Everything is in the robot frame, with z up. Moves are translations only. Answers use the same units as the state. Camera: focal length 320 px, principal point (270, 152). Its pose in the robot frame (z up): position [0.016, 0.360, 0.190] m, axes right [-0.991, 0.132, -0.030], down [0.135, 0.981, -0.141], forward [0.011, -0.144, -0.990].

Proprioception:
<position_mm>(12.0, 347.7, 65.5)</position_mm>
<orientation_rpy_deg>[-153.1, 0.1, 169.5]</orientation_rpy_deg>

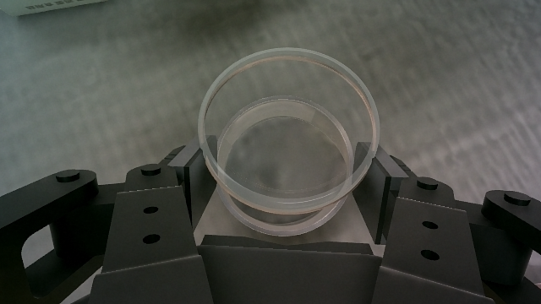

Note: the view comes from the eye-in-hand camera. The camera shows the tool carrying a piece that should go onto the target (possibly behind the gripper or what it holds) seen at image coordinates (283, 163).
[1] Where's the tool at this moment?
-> (12.0, 347.7, 65.5)
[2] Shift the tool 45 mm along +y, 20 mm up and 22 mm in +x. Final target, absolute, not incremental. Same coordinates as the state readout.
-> (34.0, 392.7, 85.5)
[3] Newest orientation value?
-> [-153.1, 0.1, 169.5]
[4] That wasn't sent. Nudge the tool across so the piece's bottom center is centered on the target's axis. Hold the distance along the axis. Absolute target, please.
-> (14.9, 358.3, 65.5)
